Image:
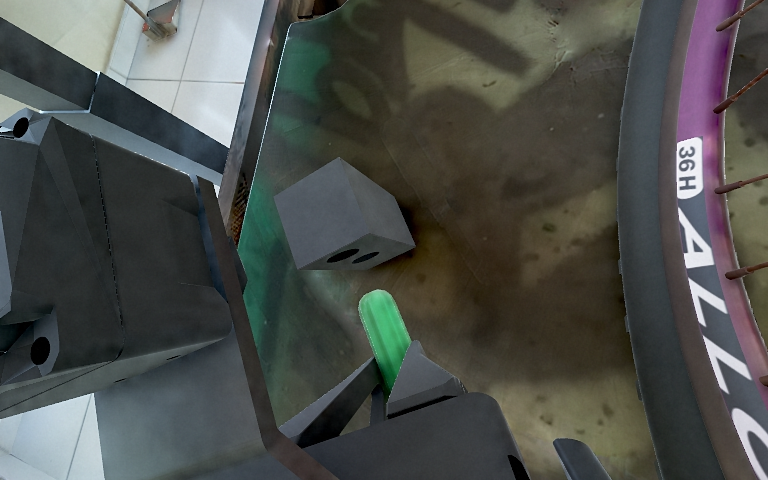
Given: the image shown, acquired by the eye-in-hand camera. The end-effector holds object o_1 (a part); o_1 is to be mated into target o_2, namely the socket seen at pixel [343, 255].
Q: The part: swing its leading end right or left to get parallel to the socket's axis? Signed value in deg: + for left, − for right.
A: 0
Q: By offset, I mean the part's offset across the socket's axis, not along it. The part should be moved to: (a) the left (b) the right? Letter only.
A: a
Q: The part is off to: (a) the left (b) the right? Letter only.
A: b
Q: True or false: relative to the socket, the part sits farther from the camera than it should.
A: False
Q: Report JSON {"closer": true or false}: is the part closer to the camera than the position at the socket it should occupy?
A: {"closer": true}
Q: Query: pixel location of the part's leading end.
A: [370, 291]
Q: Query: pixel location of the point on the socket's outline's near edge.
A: [341, 252]
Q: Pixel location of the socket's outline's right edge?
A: [359, 249]
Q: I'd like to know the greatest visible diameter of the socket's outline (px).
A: 35
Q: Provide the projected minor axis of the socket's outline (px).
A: 8
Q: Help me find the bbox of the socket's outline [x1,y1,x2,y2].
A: [326, 248, 359, 262]
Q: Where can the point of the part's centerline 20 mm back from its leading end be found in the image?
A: [385, 328]
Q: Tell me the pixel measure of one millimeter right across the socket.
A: 1.7
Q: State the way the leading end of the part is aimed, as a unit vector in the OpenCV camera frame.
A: [-0.38, -0.89, 0.25]
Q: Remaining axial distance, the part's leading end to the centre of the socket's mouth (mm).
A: 27.2 mm
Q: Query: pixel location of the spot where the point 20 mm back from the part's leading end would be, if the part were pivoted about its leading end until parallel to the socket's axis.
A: [385, 328]
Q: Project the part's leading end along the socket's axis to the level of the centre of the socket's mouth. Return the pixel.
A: [352, 244]
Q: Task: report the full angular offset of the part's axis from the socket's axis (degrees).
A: 2
